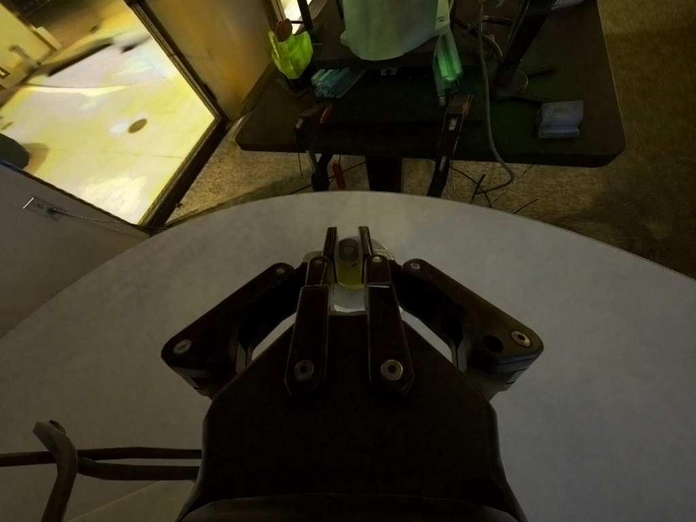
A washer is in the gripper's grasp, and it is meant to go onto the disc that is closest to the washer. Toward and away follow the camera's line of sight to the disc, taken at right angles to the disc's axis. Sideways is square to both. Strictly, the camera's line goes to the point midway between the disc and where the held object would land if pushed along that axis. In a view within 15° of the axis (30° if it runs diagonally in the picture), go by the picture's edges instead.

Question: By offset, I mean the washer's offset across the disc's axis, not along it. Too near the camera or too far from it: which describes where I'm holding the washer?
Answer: Too far from it.

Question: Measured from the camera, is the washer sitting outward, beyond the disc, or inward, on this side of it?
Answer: Outward

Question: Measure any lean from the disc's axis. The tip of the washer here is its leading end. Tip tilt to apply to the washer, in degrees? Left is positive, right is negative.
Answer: -9°

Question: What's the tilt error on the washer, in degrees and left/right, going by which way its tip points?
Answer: 9° left

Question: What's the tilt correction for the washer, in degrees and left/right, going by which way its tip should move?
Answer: 9° right
